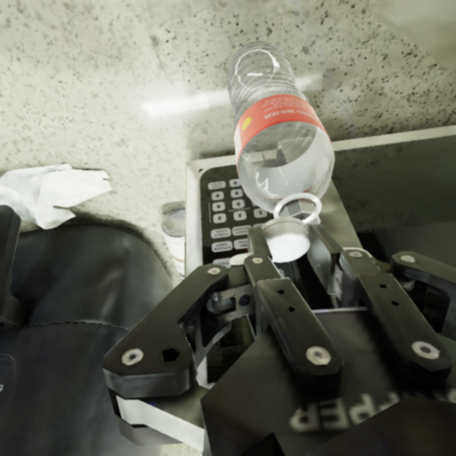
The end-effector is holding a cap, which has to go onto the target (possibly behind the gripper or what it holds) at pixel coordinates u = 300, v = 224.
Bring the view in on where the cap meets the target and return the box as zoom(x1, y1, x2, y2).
zoom(210, 170, 350, 310)
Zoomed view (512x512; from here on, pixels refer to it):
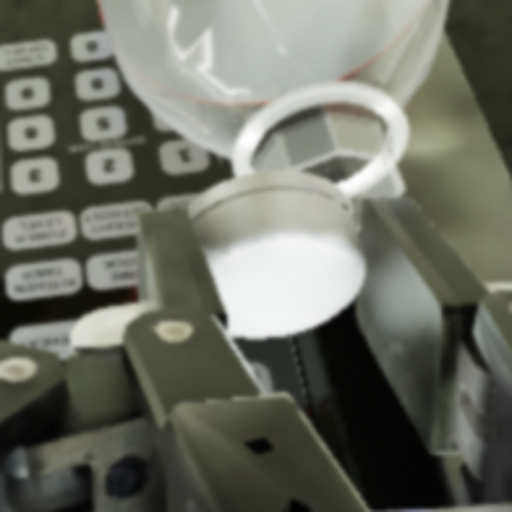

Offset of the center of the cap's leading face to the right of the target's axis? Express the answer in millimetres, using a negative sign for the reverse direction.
-11.6

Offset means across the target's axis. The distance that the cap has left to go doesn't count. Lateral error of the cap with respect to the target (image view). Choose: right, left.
Left

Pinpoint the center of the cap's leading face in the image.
(262, 228)

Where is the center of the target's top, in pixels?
(332, 198)

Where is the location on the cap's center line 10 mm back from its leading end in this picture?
(274, 280)

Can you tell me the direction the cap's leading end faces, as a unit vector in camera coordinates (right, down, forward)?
[-0.06, -0.77, 0.64]

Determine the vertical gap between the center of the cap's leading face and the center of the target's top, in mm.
4.7 mm

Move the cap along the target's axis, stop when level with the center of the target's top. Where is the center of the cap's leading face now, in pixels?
(256, 205)

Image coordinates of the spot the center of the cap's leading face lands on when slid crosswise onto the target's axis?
(340, 221)

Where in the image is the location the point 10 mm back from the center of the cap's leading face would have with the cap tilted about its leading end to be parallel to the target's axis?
(275, 281)
